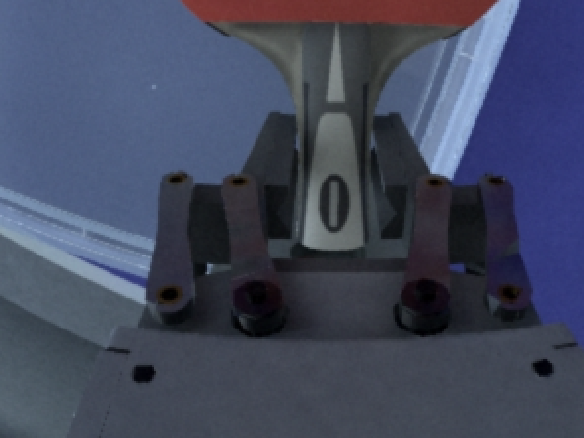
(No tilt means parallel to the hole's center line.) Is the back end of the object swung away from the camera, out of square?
No

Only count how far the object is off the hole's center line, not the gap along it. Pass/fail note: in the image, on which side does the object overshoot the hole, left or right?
Right

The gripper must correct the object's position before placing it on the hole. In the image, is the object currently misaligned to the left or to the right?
To the right

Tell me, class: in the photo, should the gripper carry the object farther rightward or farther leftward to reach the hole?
It should carry it farther leftward.
